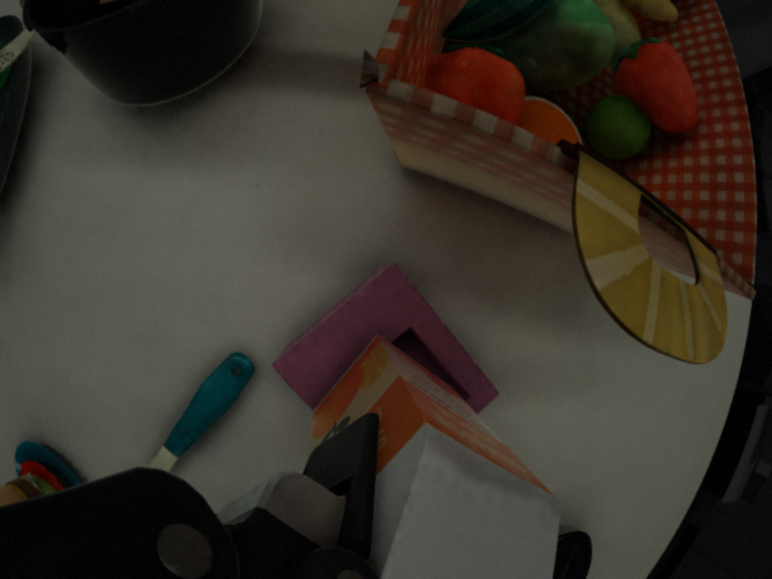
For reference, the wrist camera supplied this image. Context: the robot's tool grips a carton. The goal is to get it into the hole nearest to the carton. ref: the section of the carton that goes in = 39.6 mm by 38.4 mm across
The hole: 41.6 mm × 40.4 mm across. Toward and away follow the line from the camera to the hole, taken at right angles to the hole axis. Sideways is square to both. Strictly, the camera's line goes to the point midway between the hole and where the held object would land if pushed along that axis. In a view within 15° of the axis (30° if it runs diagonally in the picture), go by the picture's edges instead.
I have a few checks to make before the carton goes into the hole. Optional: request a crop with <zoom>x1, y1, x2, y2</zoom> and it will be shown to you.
<zoom>160, 139, 600, 579</zoom>
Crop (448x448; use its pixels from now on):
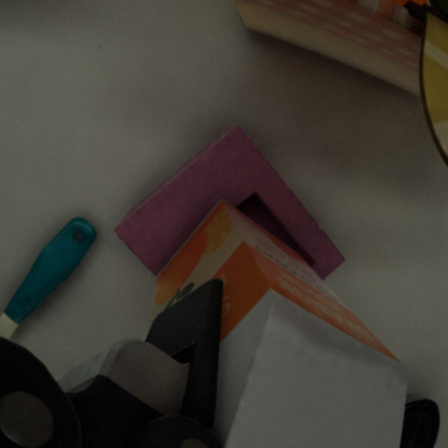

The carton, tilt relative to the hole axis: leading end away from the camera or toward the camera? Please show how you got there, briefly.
If it were straight, the carton would be seen about 22° from end-on
It's seen about 24° from end-on
Its back end leans 24 - 22 = 2° away from the camera, so its leading end points toward the camera
=> Toward

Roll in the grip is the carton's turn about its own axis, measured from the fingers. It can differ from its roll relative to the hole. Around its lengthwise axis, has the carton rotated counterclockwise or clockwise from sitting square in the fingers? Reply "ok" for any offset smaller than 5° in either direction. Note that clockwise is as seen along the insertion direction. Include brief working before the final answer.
Across its leading end, its midline runs from (196, 302) to (260, 226)
Square in the fingers, that would run from (191, 298) to (265, 230)
So it's rolled about 8° counterclockwise
=> Counterclockwise

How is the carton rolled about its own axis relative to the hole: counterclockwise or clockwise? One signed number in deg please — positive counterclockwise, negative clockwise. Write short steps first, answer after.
Across its leading end, its midline runs from (196, 302) to (260, 226)
Matched to the hole, that would run from (189, 296) to (267, 232)
So it's rolled about 12° counterclockwise
=> 12

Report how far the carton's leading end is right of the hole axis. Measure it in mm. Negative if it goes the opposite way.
-7.0

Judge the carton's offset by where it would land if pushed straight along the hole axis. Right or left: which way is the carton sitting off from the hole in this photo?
left
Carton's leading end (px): (228, 265)
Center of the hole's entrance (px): (246, 262)
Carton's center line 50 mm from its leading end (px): (254, 339)
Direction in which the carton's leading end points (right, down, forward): [-0.14, -0.07, 0.99]
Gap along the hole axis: 1.1 mm
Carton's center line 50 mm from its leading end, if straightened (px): (253, 335)
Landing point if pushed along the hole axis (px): (227, 264)
